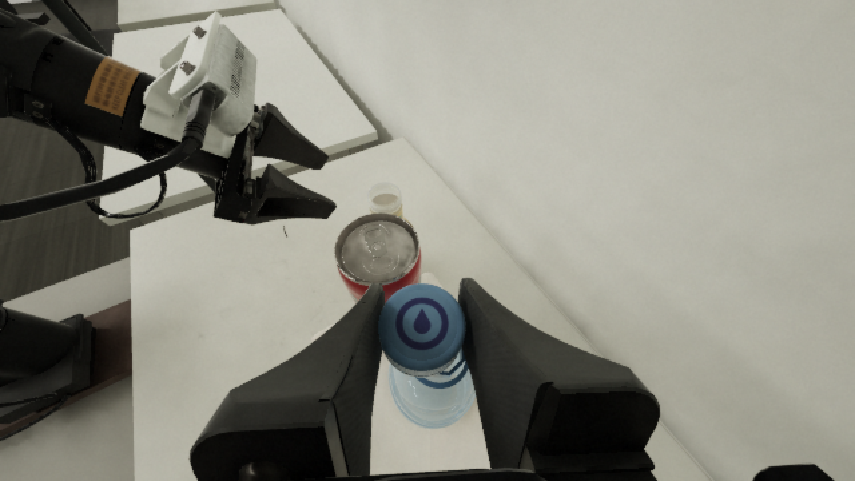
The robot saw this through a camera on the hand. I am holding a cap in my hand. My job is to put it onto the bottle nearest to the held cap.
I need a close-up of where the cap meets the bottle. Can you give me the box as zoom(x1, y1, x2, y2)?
zoom(320, 270, 480, 430)
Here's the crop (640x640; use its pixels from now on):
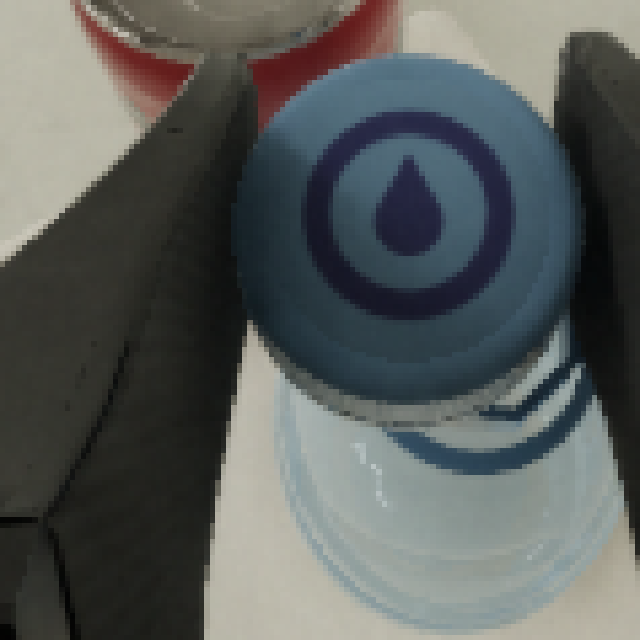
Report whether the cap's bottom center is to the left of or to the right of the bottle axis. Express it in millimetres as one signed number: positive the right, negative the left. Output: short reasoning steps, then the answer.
Bottom at [407, 251], bottle at [481, 309]
Gap along the axis ≈ 30.5 mm
Pushed straight on, it lands at [404, 322]
Its miss has a component of 76.5 px to the left
Scale that way ≈ 8.38 px/mm
Offset = 76.5 / 8.38 = 9.1 mm
Answer: -9.1
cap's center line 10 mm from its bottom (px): [408, 220]
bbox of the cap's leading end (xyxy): [243, 98, 570, 430]
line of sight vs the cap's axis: 15°
